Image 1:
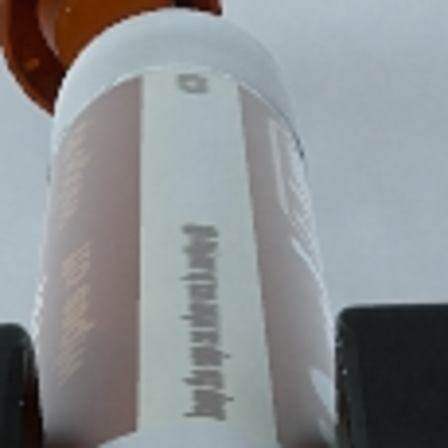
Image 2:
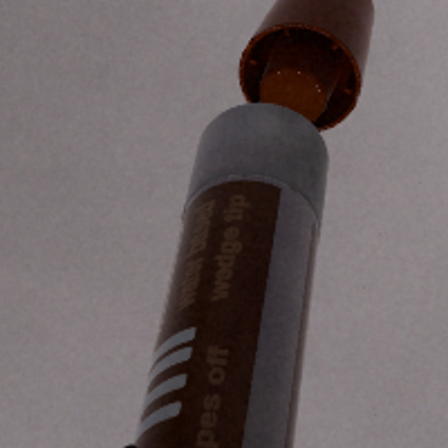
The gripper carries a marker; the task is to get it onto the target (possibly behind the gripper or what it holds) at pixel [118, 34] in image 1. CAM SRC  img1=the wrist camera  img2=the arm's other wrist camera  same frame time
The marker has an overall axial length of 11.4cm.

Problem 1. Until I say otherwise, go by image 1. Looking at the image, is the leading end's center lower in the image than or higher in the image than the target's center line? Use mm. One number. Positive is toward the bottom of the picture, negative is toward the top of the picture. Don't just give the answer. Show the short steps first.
Leading end at (175, 126), target at (118, 34)
Gap along the axis ≈ 21.6 mm
Pushed straight on, it lands at (139, 62)
Its miss has a component of 28.1 px toward the bottom of the picture
Scale that way ≈ 12.44 px/mm
Offset = 28.1 / 12.44 = 2.3 mm
Answer: +2.3
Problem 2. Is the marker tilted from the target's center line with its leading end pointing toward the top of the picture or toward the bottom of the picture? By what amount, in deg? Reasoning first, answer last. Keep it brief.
Leading end at (175, 126)
50 mm back along its center line: (182, 365)
If it were straight, that would be at (292, 339)
The difference has a component of 24.6 px toward the bottom of the picture
At about 17.04 px/mm, that's 24.6 / 17.04 = 1.4 mm
Its tail end leans asin(1.4 / 50) = 2° that way, so its leading end points toward the top of the picture
Answer: up, 2°
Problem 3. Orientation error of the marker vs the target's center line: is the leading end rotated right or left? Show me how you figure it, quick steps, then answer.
Leading end at (175, 126)
50 mm back along its center line: (182, 365)
If it were straight, that would be at (292, 339)
The difference has a component of 109.5 px left
At about 17.76 px/mm, that's 109.5 / 17.76 = 6.2 mm
Its tail end leans asin(6.2 / 50) = 7° that way, so its leading end points right
Answer: right
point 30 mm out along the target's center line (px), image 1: (166, 124)
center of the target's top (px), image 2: (292, 97)
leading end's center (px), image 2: (262, 156)
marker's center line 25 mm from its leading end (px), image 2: (243, 274)
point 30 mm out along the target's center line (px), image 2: (247, 208)
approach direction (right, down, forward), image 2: [0.26, -0.54, 0.80]
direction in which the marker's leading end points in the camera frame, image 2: [0.15, -0.60, 0.79]
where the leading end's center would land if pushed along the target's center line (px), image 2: (294, 80)
